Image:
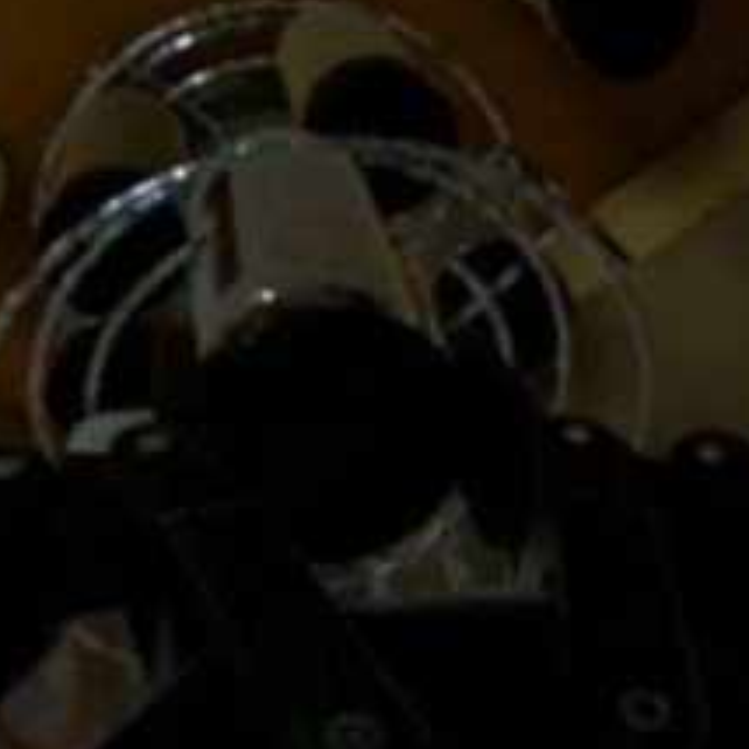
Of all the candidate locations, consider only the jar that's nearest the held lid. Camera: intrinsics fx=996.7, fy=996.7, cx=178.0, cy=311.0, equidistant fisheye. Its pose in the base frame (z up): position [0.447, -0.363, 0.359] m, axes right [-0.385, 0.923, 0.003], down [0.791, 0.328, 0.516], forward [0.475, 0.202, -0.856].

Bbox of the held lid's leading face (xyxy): [189, 286, 451, 530]
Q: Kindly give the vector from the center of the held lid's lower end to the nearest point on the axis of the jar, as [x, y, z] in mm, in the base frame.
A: [-0.2, -0.5, 0.0]
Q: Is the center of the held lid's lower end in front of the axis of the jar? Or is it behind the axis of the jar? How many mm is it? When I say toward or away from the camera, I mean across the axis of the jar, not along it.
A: 0 mm
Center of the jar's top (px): [315, 386]
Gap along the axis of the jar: 8 mm
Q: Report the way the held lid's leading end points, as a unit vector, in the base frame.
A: [0.23, 0.09, -0.97]
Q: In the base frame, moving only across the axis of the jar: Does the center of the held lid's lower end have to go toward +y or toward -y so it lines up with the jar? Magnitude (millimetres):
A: 1 mm -y
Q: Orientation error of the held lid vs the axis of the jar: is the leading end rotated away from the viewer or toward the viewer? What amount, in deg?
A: 13.8 degrees away
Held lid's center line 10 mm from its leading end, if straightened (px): [330, 451]
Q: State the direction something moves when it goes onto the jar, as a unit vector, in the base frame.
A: [0.00, 0.00, -1.00]
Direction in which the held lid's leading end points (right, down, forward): [0.00, -0.29, 0.96]
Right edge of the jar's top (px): [431, 361]
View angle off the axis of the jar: 36.2 degrees
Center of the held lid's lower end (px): [322, 414]
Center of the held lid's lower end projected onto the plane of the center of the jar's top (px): [317, 387]
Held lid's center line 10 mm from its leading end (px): [331, 438]
